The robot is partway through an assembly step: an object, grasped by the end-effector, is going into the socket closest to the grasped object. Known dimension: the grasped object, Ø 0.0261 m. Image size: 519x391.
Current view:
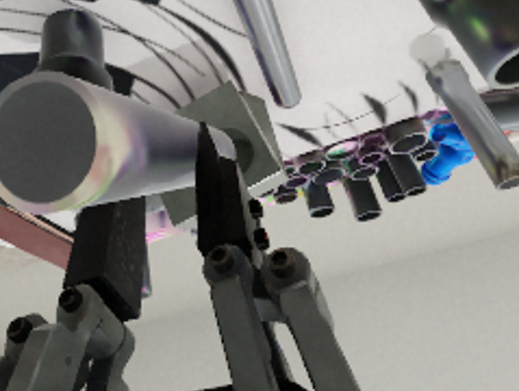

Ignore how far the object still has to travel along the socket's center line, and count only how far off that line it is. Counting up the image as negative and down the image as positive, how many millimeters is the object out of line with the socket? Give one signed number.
+9 mm

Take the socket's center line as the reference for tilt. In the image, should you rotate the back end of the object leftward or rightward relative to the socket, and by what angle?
Leftward, 2°

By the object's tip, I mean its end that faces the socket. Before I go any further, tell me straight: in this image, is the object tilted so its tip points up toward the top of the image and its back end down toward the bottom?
Yes

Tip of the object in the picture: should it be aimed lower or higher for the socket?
lower

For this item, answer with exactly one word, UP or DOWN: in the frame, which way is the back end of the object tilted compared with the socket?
DOWN
